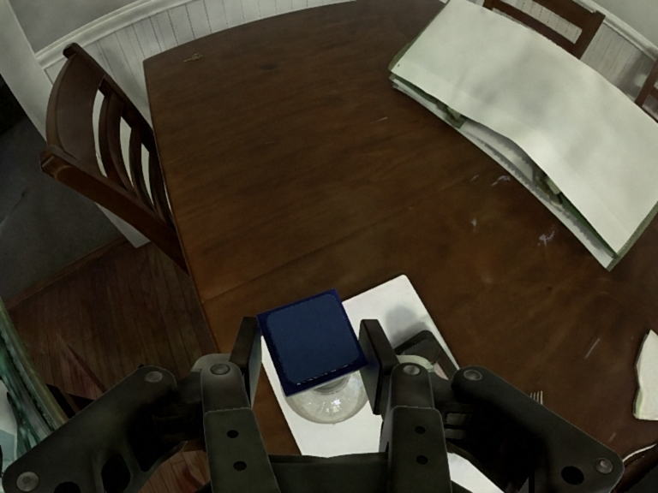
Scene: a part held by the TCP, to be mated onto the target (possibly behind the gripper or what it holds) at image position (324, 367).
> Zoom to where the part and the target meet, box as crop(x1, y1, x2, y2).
crop(220, 300, 380, 460)
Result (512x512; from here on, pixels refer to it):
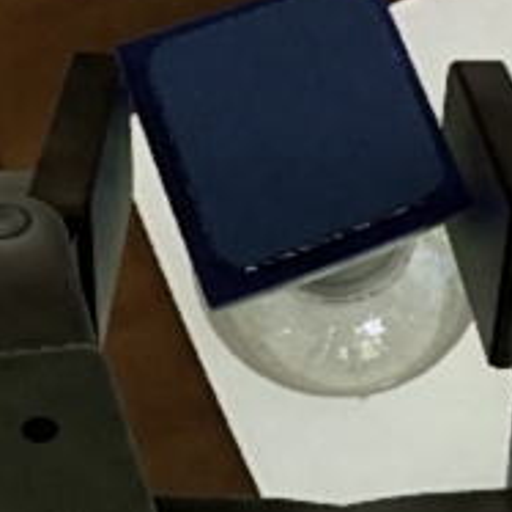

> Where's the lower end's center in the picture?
[277, 177]

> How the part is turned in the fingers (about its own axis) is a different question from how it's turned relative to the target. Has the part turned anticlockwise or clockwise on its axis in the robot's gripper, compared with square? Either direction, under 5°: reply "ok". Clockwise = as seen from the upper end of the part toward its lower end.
Anticlockwise

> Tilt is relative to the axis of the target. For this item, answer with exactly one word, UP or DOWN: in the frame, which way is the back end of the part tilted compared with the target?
DOWN

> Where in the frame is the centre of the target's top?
[333, 214]

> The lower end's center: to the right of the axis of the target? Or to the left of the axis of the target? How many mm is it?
7.5 mm left

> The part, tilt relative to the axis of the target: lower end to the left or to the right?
Left

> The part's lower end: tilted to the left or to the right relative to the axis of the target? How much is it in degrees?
7° left

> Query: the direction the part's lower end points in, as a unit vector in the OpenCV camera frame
[-0.10, 0.45, 0.88]

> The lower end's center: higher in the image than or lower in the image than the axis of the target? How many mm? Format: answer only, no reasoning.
2.0 mm higher

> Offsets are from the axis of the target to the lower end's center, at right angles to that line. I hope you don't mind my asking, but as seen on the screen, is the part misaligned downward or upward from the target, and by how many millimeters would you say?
Upward, 2.0 mm

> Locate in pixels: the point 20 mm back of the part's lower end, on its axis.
[284, 155]

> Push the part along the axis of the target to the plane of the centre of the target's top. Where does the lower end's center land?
[288, 203]

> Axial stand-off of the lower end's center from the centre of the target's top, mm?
Can't tell exactly from nearly end-on: about 17 to 36 mm. A look from the side would help.
